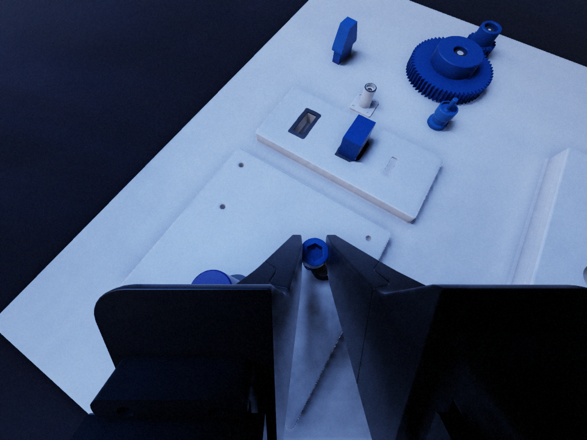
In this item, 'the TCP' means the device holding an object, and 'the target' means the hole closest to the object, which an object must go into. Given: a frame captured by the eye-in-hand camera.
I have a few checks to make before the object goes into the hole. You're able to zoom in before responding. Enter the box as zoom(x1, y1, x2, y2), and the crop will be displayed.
zoom(250, 210, 350, 310)
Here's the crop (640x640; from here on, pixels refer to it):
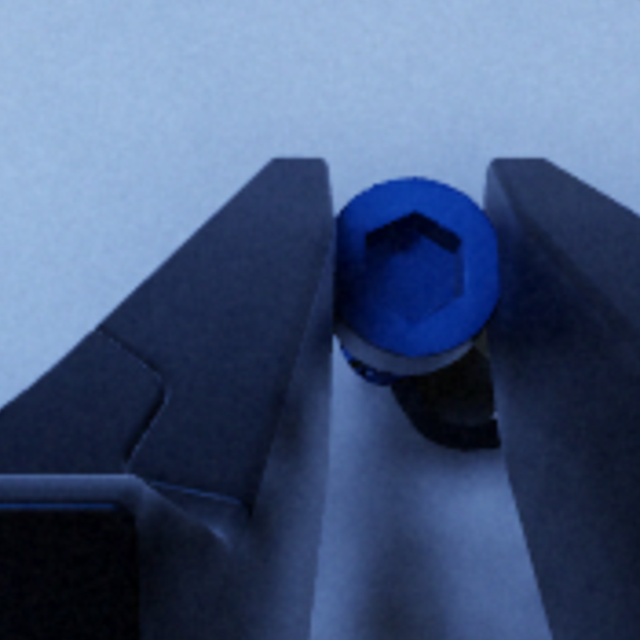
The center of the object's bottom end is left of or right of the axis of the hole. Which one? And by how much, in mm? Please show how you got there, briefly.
Bottom at (384, 337), hole at (465, 373)
Gap along the axis ≈ 1.1 mm
Pushed straight in, it lands at (383, 339)
Its miss has a component of 80.9 px left
Scale that way ≈ 11.6 px/mm
Offset = 80.9 / 11.6 = 7.0 mm
Answer: 7.0 mm left
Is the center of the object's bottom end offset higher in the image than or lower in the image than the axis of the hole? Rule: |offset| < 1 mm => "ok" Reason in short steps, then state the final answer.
Bottom at (384, 337), hole at (465, 373)
Gap along the axis ≈ 1.1 mm
Pushed straight in, it lands at (383, 339)
Its miss has a component of 33.2 px up in the image
Scale that way ≈ 11.75 px/mm
Offset = 33.2 / 11.75 = 2.8 mm
Answer: Higher
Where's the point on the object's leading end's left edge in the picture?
(337, 337)
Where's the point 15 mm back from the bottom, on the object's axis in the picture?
(398, 302)
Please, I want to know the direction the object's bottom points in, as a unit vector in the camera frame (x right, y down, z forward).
[-0.01, 0.34, 0.94]
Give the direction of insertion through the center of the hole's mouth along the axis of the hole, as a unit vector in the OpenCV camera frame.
[-0.01, 0.34, 0.94]
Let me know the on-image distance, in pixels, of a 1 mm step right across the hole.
11.6
